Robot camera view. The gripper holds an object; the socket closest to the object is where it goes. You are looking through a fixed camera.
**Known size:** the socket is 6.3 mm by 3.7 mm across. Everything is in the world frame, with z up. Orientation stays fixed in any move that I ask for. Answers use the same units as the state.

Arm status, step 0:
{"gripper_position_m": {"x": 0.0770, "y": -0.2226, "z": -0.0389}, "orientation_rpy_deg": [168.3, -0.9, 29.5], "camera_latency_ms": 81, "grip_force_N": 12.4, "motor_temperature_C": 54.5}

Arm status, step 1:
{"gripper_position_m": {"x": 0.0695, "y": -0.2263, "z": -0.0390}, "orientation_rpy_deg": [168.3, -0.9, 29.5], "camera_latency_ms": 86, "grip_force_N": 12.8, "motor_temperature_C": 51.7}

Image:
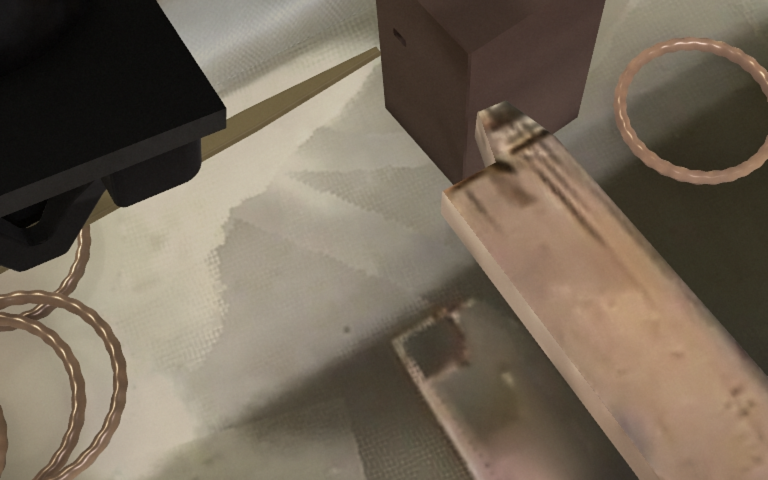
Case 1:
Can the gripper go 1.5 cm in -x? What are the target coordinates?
{"x": 0.0545, "y": -0.2263, "z": -0.0390}
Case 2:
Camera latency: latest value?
86 ms
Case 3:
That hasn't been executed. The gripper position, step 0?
{"x": 0.0770, "y": -0.2226, "z": -0.0389}
